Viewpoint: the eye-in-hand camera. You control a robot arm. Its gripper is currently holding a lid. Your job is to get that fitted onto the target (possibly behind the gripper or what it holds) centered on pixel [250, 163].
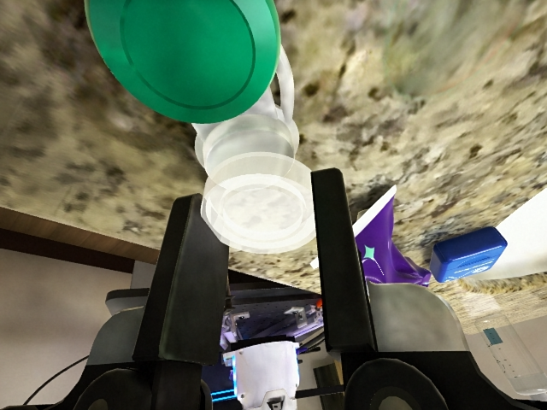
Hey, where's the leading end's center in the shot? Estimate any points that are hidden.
(263, 199)
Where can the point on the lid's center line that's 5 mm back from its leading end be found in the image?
(263, 213)
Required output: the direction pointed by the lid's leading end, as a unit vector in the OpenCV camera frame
[0.02, -0.73, 0.68]
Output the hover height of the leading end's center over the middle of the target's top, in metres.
0.012 m
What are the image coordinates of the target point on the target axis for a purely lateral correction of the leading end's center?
(256, 195)
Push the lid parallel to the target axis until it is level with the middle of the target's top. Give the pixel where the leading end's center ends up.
(257, 167)
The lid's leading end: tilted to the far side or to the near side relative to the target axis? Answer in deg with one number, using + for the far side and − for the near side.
+6
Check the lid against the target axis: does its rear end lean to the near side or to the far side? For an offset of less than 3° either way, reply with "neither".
Near side
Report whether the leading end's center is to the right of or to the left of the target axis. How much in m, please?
Right, 0.002 m
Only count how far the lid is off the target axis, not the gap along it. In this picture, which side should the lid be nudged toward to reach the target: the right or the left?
It should be nudged toward the left.
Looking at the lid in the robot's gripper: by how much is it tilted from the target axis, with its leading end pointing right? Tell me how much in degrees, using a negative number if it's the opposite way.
+11
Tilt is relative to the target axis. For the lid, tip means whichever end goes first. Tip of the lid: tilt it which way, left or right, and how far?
11° to the left
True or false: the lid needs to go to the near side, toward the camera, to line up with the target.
True
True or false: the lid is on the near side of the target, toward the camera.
False
